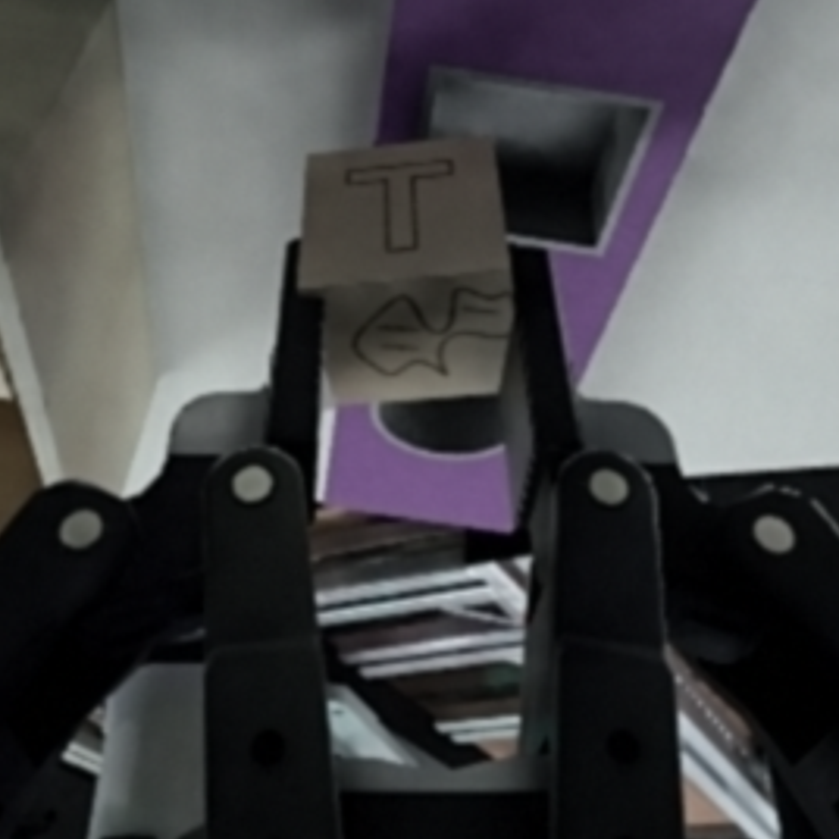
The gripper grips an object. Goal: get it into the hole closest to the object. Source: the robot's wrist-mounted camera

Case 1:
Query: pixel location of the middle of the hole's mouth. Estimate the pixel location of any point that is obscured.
[523, 168]
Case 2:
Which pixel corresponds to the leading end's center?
[410, 208]
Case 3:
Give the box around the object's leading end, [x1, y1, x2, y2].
[306, 132, 503, 273]
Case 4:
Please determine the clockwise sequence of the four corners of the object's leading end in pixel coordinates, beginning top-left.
[306, 152], [493, 132], [503, 257], [337, 273]
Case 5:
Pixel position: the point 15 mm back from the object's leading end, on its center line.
[411, 273]
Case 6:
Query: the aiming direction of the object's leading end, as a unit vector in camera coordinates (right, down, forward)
[-0.01, -0.72, 0.69]
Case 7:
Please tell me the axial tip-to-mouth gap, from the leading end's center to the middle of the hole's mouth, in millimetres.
10.9
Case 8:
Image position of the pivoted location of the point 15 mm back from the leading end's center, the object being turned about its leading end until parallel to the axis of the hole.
[402, 273]
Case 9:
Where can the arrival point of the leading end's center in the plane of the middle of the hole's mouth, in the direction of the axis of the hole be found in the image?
[415, 165]
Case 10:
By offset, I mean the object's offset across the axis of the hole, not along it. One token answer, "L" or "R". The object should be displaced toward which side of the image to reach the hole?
R
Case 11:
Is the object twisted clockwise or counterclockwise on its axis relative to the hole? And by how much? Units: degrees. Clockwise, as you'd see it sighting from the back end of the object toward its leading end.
14.8° counterclockwise
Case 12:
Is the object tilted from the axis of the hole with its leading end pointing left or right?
left
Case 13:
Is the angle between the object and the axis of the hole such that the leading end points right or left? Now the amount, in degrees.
5.6° left
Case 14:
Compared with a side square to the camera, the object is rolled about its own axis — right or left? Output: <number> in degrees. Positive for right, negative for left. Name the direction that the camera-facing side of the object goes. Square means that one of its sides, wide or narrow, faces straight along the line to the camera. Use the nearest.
-6.0
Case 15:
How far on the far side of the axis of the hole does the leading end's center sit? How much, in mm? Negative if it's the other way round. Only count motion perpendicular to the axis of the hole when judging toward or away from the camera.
0.7
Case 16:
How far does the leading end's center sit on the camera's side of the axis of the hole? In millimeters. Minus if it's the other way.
-0.7
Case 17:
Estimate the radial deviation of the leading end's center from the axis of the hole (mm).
19.2
